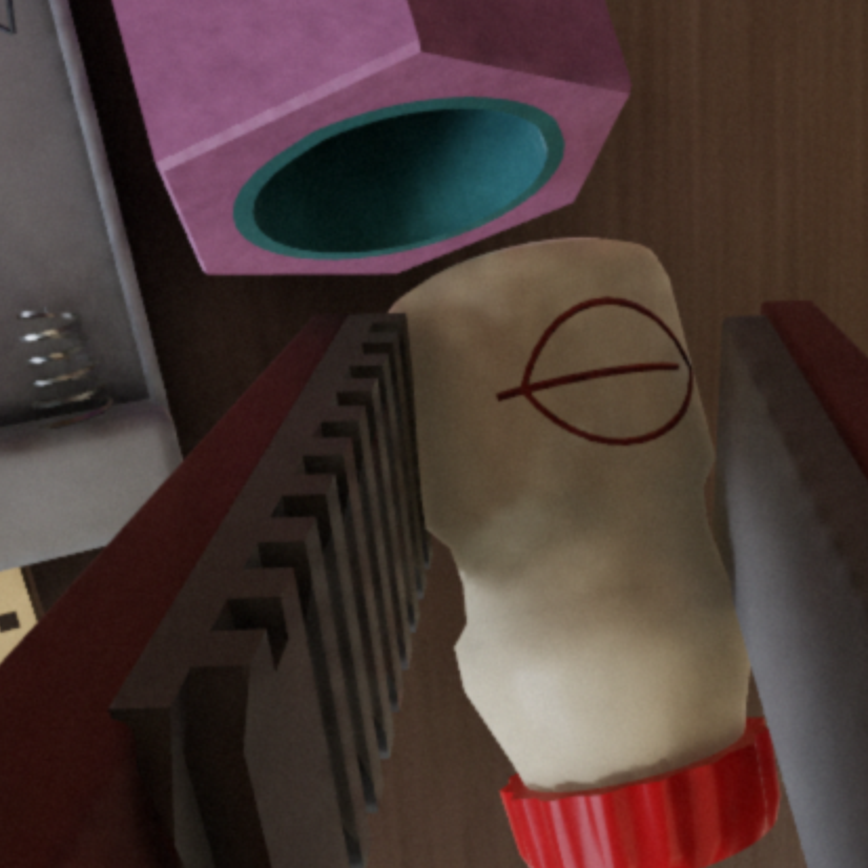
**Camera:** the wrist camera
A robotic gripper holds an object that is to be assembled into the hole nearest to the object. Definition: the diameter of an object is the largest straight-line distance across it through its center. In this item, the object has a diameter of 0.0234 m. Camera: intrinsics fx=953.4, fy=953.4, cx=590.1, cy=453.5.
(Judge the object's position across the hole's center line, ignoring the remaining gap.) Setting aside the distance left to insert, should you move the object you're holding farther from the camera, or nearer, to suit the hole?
Farther

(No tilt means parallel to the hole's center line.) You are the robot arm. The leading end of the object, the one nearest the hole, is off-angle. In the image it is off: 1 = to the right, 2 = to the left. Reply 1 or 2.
1

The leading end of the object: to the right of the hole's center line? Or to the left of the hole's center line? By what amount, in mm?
Right, 6.7 mm

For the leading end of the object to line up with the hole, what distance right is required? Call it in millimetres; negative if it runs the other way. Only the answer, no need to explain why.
-6.7
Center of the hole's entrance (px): (405, 189)
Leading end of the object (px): (520, 283)
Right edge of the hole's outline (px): (550, 149)
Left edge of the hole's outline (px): (258, 230)
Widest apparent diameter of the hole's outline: 301 px
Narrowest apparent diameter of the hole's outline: 127 px
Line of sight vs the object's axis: 73.1°
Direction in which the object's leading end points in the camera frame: [-0.24, -0.97, 0.11]
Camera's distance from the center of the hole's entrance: 8.2 cm
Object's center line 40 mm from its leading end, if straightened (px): (669, 773)
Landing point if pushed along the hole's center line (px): (484, 164)
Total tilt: 3.2°
